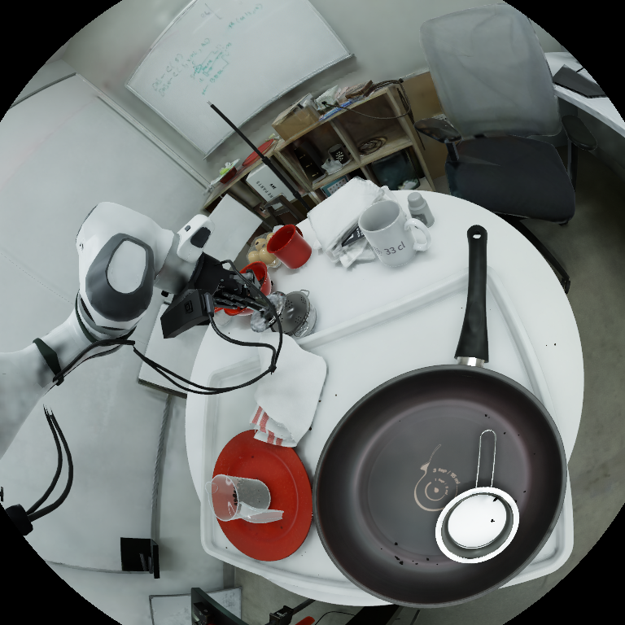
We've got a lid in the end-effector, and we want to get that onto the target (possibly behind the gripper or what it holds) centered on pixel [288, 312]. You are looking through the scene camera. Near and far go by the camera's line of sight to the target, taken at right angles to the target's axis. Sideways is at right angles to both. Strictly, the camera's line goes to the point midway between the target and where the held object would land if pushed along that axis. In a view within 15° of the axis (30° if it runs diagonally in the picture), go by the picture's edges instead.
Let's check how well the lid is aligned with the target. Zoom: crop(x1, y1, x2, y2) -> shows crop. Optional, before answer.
crop(220, 290, 330, 400)
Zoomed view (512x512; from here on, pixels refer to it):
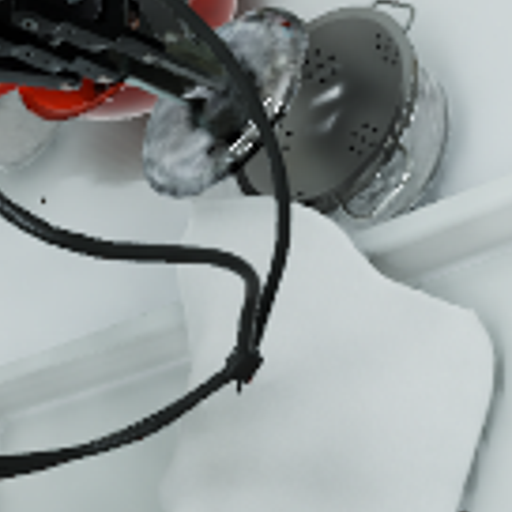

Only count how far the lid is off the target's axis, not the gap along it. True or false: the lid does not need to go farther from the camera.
True

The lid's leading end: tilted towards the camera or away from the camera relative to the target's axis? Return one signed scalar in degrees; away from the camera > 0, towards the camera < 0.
-5.8

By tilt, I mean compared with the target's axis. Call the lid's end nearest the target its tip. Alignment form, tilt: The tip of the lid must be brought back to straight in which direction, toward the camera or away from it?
The tip must be brought back 5.8° away from the camera.

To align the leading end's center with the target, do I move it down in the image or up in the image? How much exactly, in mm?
up, 21.8 mm

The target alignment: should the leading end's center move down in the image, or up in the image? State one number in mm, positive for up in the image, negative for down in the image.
21.8
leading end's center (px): [222, 101]
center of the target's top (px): [316, 105]
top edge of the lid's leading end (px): [291, 12]
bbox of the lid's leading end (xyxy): [144, 8, 308, 199]
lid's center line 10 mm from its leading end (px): [206, 88]
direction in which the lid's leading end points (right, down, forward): [0.59, 0.54, 0.61]
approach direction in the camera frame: [0.56, 0.46, 0.69]
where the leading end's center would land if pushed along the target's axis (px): [262, 128]
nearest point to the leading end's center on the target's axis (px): [276, 76]
